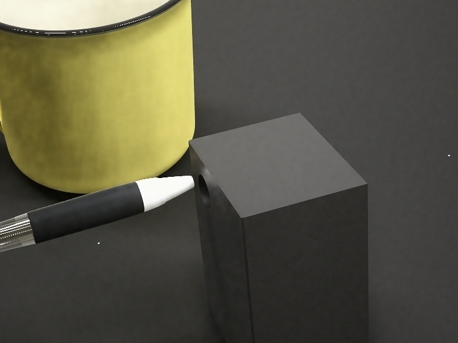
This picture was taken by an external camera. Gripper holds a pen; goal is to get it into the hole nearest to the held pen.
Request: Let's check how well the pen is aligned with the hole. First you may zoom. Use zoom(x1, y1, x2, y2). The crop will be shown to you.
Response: zoom(60, 100, 250, 290)
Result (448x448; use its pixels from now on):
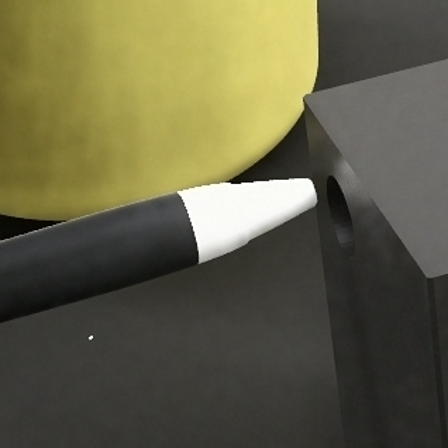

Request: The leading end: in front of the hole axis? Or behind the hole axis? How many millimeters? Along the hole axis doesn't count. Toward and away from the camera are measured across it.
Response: 0.1 mm behind

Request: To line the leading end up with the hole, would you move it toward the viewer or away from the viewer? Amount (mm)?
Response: 0.1 mm toward

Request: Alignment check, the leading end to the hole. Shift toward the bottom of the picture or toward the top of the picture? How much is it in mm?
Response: 4.4 mm down

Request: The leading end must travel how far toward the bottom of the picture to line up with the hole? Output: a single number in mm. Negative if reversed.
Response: 4.4

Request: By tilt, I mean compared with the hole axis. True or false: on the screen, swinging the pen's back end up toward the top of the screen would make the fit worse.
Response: False

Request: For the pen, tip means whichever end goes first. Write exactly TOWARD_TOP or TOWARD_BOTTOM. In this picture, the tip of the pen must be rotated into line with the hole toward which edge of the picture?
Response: TOWARD_BOTTOM

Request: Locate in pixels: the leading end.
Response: (312, 191)

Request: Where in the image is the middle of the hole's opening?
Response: (340, 216)

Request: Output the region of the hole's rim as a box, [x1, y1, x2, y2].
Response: [326, 175, 355, 258]

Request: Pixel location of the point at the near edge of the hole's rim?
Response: (350, 214)

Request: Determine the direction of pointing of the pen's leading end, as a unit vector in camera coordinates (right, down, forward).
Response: [0.93, -0.27, 0.25]

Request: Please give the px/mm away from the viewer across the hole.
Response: 1.6

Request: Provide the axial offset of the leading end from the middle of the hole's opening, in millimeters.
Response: 2.9

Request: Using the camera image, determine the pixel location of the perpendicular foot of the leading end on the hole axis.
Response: (321, 222)

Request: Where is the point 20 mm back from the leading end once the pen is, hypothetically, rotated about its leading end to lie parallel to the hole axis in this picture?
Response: (174, 227)
